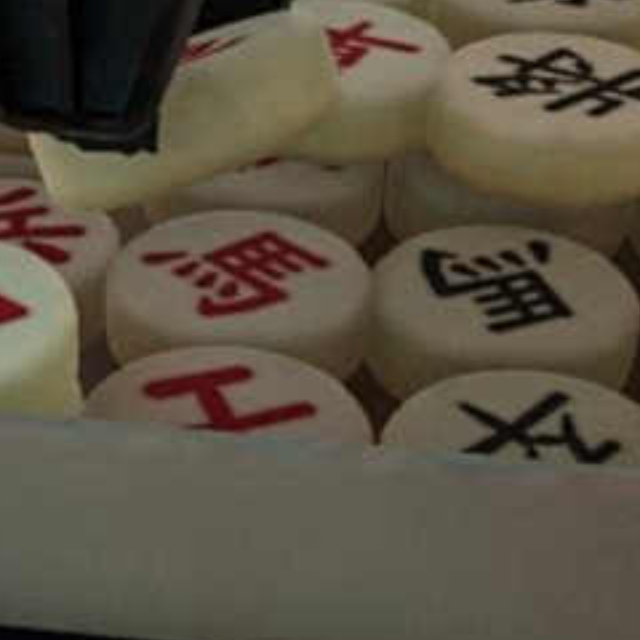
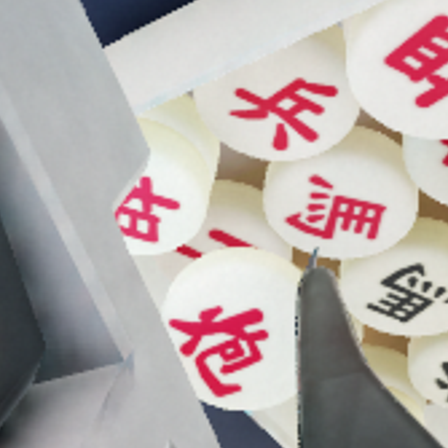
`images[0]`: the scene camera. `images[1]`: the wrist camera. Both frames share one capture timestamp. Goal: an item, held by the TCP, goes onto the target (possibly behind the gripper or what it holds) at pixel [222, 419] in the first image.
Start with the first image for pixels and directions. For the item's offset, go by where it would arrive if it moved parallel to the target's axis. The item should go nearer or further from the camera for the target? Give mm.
Nearer, 10.8 mm.

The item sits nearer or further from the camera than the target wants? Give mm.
Further, 10.8 mm.

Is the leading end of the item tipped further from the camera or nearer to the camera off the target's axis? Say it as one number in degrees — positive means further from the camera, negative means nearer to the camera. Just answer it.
-18

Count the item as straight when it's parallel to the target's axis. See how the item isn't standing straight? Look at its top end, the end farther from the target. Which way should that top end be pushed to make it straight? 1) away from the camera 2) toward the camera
2

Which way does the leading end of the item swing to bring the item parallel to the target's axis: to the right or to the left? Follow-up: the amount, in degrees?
21° left

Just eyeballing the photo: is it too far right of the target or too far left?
It's too far left.

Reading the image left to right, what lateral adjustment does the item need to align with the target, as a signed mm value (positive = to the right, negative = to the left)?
+2.5 mm
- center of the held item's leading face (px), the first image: (202, 161)
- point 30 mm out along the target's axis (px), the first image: (234, 103)
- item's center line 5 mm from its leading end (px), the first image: (182, 105)
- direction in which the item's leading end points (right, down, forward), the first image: [0.35, 0.89, 0.30]
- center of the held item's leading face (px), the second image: (243, 317)
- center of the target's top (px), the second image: (218, 260)
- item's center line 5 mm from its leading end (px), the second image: (240, 330)
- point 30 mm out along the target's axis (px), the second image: (196, 395)
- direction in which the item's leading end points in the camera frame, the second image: [0.17, -0.35, 0.92]
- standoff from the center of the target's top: 19.4 mm
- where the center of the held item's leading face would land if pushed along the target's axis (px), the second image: (255, 232)
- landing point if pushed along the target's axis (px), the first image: (197, 350)
